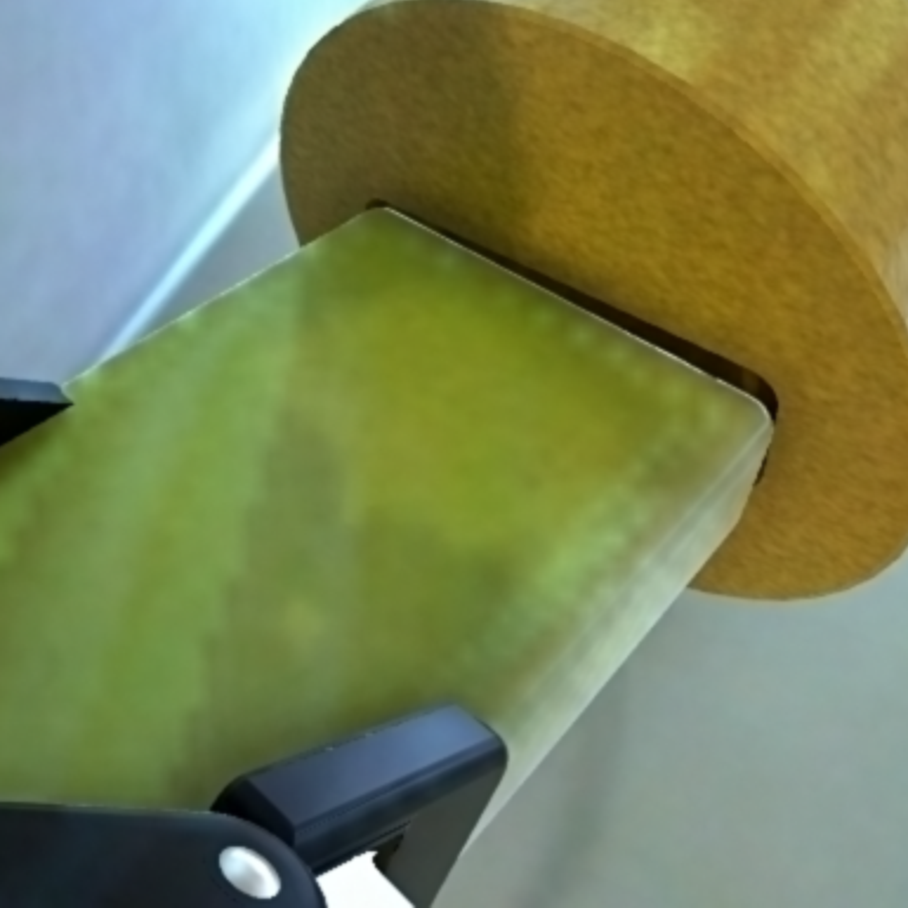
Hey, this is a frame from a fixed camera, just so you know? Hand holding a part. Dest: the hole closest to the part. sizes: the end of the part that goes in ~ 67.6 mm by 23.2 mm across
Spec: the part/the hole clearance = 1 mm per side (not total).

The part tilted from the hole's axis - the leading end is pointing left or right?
Right
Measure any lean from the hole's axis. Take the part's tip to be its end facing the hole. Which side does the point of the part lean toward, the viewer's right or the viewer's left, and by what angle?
The viewer's right, 6°
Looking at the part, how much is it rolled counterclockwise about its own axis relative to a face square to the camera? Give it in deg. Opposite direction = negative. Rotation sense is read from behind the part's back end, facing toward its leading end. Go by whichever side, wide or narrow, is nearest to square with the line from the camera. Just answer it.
29
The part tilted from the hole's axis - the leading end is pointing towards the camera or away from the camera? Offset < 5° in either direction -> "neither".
Away
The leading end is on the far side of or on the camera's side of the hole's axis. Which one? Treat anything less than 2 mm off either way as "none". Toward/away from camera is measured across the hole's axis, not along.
Camera's side
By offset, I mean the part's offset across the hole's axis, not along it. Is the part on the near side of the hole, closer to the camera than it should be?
Yes
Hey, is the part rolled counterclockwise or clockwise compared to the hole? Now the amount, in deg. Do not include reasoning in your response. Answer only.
Clockwise, 3°
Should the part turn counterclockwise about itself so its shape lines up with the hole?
Yes
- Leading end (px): [550, 348]
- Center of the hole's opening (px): [549, 335]
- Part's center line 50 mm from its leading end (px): [317, 537]
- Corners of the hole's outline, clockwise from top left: [361, 190], [783, 384], [758, 497], [380, 299]
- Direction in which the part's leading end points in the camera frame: [0.66, -0.42, 0.62]
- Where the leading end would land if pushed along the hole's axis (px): [563, 333]
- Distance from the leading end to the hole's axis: 3.2 mm
